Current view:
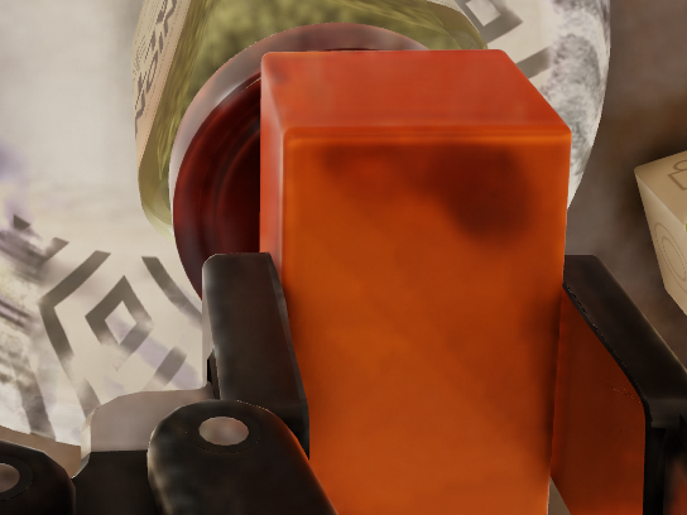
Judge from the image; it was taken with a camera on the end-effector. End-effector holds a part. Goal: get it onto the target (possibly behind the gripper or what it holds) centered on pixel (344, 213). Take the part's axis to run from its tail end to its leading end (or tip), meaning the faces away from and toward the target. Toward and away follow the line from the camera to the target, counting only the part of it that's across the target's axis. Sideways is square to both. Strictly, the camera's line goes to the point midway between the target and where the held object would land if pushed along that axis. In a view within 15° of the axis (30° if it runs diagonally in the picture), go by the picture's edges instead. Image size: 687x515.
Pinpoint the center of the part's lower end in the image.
(376, 283)

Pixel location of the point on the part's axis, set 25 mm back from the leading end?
(411, 382)

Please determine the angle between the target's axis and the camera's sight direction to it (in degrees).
24°

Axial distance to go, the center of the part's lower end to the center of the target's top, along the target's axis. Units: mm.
9.4 mm

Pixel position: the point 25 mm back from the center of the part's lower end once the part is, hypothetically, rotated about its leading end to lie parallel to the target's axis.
(413, 383)

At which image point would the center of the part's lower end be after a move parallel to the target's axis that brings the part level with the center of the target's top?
(364, 252)

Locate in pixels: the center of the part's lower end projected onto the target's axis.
(355, 243)

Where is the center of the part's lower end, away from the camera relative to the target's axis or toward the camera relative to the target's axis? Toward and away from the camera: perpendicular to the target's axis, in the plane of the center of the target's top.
away

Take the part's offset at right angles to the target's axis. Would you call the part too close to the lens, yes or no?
No

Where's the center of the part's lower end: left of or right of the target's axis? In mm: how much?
right, 0.6 mm
